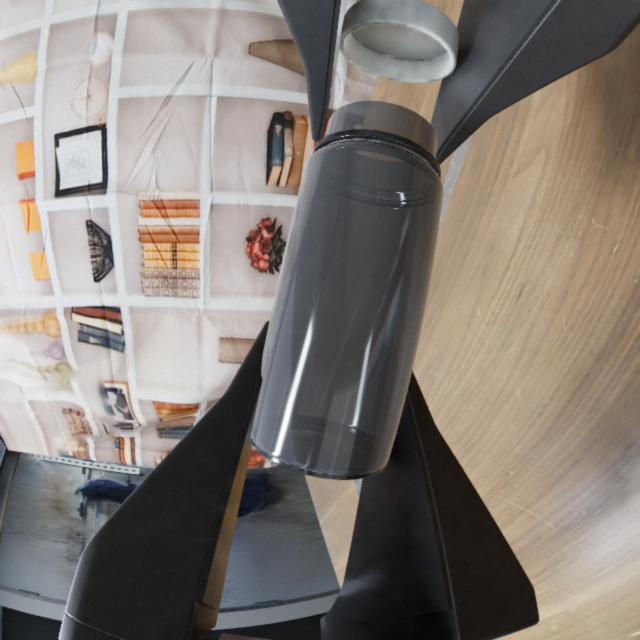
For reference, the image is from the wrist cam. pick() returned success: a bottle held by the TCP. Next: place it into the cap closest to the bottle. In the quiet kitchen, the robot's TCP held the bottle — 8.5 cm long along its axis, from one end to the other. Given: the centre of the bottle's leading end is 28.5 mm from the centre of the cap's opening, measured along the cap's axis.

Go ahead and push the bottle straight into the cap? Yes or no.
No. Swing the bottle's tail end 14° away from the camera, pivoting on its leading end. Move the bottle 1.7 mm away from the camera. Then slide it straight in.

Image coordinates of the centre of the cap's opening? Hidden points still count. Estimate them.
[396, 55]

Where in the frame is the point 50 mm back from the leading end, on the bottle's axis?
[348, 312]

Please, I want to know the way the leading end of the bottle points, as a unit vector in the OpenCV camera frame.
[0.21, -0.98, -0.01]

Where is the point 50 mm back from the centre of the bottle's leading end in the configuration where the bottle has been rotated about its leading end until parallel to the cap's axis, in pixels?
[347, 308]

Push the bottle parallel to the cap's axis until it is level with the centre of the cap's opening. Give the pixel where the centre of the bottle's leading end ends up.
[397, 53]
